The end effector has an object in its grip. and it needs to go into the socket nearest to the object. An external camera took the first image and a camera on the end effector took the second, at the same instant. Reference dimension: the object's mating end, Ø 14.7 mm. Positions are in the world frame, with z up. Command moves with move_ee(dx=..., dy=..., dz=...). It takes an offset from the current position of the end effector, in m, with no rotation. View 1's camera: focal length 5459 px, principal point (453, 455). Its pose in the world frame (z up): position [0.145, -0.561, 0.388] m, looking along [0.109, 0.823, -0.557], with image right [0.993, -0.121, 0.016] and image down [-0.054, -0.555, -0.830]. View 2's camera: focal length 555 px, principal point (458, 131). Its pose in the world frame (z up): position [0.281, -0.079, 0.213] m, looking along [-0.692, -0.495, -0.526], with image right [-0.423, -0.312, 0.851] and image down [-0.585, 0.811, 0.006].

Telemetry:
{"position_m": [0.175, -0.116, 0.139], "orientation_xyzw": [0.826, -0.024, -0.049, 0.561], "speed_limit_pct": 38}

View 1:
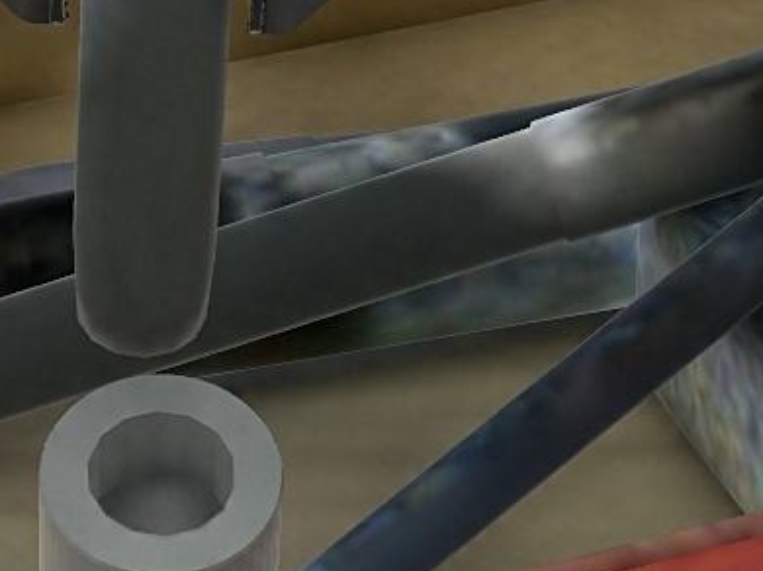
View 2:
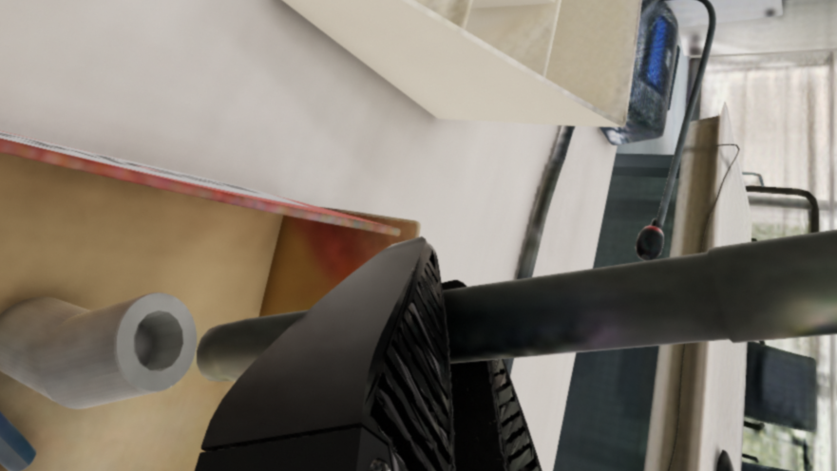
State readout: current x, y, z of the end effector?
[0.175, -0.116, 0.139]
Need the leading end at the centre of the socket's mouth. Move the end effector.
move_ee(dx=0.002, dy=0.001, dz=-0.021)
